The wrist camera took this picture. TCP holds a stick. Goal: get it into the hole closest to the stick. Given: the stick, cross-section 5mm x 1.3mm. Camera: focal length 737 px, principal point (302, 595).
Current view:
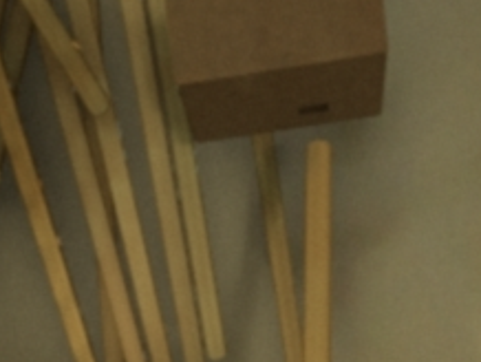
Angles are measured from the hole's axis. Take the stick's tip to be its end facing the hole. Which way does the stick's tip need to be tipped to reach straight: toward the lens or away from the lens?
Toward the lens, by 16°.
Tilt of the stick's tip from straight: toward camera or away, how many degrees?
Away, 16°
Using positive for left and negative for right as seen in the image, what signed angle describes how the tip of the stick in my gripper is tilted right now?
-6°
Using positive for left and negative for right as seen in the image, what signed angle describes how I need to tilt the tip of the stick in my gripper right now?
6°
